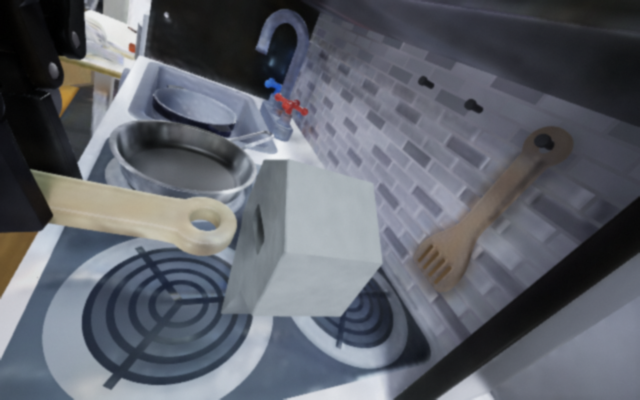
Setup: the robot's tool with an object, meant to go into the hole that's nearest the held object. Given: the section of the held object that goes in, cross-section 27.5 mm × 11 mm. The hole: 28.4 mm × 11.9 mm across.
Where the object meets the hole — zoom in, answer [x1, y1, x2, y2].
[0, 60, 340, 400]
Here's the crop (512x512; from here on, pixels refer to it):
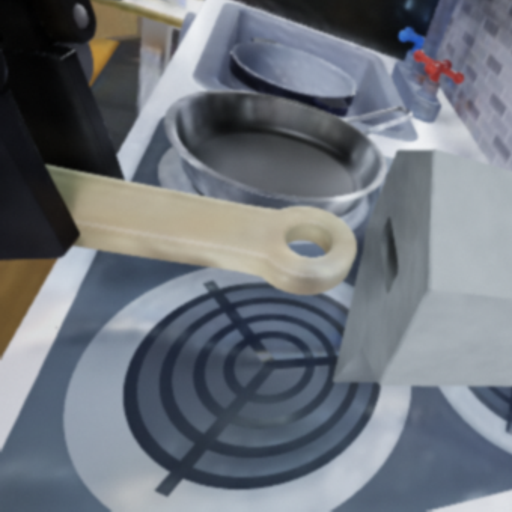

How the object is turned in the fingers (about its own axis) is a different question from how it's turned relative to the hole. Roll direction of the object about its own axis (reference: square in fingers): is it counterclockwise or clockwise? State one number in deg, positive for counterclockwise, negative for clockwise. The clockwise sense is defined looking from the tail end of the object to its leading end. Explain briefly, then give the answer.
Across its leading end, its midline runs from (352, 273) to (355, 242)
Square in the fingers, that would run from (353, 271) to (354, 244)
So it's rolled about 6° clockwise
Final answer: -6

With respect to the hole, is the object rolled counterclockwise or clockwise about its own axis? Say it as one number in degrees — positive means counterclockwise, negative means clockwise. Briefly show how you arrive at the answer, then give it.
Across its leading end, its midline runs from (352, 273) to (355, 242)
Matched to the hole, that would run from (353, 271) to (354, 244)
So it's rolled about 9° clockwise
Final answer: -9

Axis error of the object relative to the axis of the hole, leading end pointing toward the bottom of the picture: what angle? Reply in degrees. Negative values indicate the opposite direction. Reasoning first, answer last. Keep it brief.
Leading end at (354, 257)
50 mm back along its center line: (161, 225)
If it were straight, that would be at (157, 229)
The difference has a component of 4.7 px toward the top of the picture
At about 3.92 px/mm, that's 4.7 / 3.92 = 1.2 mm
Its tail end leans asin(1.2 / 50) = 1° that way, so its leading end points toward the bottom of the picture
Final answer: +1

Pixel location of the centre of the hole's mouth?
(388, 252)

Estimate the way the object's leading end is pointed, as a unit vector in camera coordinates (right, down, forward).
[0.89, 0.22, 0.40]

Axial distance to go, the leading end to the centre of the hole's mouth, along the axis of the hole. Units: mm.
11.7 mm

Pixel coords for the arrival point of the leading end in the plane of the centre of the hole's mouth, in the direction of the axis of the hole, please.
(390, 262)

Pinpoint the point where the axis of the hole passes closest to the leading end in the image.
(353, 247)
